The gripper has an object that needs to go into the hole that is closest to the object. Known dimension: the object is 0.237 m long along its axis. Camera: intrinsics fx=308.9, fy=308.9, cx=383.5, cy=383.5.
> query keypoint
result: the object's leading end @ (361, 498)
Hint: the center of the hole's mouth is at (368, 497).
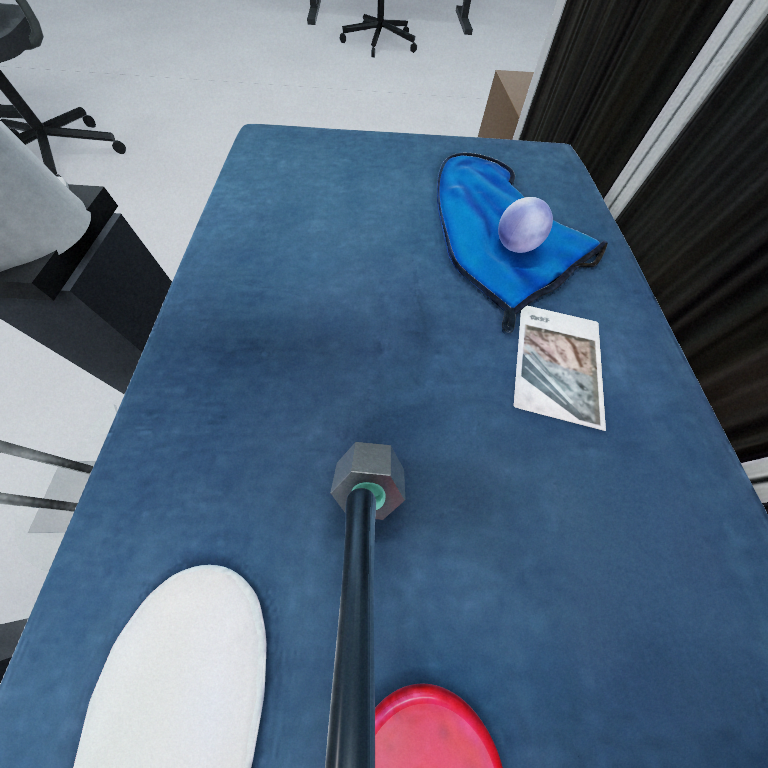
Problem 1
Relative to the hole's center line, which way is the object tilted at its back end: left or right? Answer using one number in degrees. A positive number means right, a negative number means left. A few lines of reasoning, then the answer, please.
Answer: Leading end at (361, 498)
50 mm back along its center line: (358, 573)
If it were straight, that would be at (353, 575)
The difference has a component of 4.9 px right
At about 1.88 px/mm, that's 4.9 / 1.88 = 2.6 mm
Its back end leans asin(2.6 / 50) = 3° that way, so its leading end points left
So: +3
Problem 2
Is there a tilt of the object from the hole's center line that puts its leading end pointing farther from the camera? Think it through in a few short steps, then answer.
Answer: If it were straight, the object would be seen about 50° from end-on
It's seen about 48° from end-on
Its back end leans 50 - 48 = 2° closer to the camera, so its leading end points farther from the camera
So: yes
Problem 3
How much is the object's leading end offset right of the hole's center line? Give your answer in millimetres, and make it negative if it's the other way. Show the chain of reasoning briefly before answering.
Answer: Leading end at (361, 498), hole at (368, 497)
Gap along the axis ≈ 6.5 mm
Pushed straight in, it lands at (362, 491)
Its miss has a component of 6.5 px left
Scale that way ≈ 1.43 px/mm
Offset = 6.5 / 1.43 = 4.5 mm
So: -4.5
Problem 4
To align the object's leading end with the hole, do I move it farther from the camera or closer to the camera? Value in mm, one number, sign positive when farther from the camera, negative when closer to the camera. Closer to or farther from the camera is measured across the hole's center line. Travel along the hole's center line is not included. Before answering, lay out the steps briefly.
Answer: Leading end at (361, 498), hole at (368, 497)
Gap along the axis ≈ 6.5 mm
Pushed straight in, it lands at (362, 491)
Its miss has a component of 5.5 px closer to the camera
Scale that way ≈ 1.0 px/mm
Offset = 5.5 / 1.0 = 5.5 mm
So: +5.5
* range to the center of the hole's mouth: 23.1 cm
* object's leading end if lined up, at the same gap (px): (367, 504)
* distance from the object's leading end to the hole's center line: 7.1 mm
